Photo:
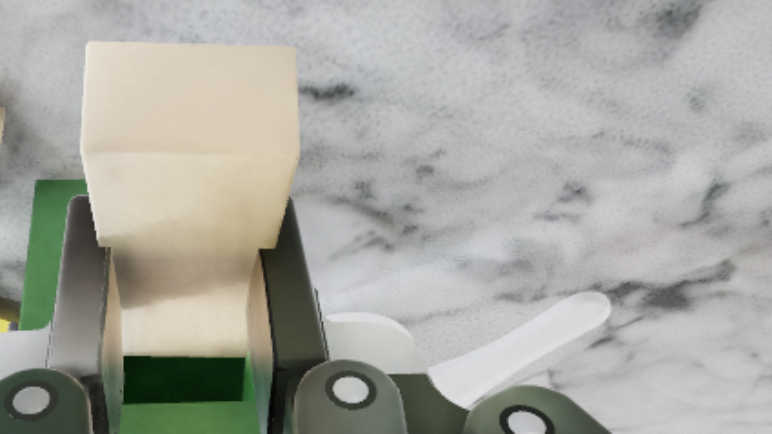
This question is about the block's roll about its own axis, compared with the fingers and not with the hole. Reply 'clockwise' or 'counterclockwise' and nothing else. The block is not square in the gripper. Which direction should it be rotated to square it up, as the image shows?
counterclockwise

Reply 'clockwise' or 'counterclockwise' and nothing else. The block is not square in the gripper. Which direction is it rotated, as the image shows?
clockwise

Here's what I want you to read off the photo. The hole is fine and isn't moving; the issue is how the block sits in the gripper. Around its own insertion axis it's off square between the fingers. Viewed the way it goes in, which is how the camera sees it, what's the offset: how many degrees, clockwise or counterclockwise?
2 degrees clockwise

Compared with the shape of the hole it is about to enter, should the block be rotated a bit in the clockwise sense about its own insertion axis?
No

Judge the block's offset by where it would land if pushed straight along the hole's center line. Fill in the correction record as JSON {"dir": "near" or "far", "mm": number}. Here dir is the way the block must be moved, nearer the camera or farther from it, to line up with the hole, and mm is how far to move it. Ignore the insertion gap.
{"dir": "near", "mm": 3.4}

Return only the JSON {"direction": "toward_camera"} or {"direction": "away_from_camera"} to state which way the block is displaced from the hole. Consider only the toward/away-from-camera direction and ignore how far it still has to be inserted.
{"direction": "away_from_camera"}

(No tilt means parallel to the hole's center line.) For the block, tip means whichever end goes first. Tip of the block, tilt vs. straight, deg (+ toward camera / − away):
-19°

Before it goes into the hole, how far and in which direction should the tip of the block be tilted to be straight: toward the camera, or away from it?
19° toward the camera

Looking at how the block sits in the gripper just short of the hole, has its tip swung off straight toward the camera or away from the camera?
Its tip has swung 19° away from the camera.
